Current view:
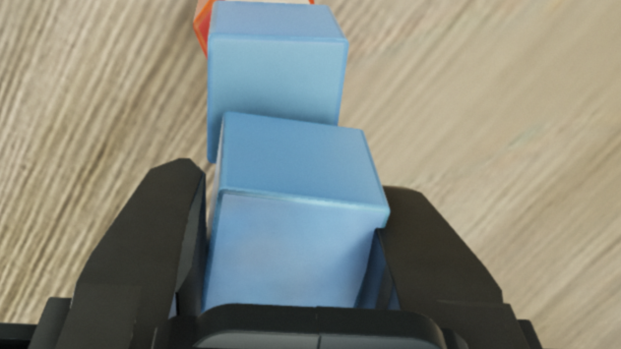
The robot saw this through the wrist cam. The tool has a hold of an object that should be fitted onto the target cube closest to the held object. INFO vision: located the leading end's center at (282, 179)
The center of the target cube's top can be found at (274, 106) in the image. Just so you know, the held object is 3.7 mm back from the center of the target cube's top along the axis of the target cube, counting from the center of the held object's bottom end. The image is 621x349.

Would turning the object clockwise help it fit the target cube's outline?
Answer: No.
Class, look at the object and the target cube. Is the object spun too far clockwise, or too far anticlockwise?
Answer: clockwise
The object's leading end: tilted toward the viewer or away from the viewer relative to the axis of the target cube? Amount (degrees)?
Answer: 4° toward
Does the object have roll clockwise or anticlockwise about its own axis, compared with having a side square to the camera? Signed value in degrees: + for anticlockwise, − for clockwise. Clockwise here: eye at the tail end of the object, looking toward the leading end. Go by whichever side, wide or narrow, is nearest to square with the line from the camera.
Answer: -15
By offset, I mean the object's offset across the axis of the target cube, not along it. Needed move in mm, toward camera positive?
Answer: 16 mm
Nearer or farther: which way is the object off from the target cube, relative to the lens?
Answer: Farther
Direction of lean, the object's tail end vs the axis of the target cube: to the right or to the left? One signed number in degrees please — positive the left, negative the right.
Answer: 1
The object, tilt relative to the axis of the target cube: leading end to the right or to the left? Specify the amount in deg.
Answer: 1° right
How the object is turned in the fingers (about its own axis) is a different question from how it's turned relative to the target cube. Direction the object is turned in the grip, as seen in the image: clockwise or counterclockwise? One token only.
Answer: clockwise
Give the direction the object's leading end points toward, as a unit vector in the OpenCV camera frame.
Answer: [-0.01, -0.59, 0.81]
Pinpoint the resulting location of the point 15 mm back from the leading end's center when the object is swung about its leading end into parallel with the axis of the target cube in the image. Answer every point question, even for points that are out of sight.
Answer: (287, 216)
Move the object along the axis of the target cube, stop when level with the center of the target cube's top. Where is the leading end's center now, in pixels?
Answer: (281, 171)
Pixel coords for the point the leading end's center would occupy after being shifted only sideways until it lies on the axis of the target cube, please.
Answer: (275, 113)
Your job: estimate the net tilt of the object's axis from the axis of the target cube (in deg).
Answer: 4
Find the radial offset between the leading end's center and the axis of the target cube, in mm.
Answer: 16
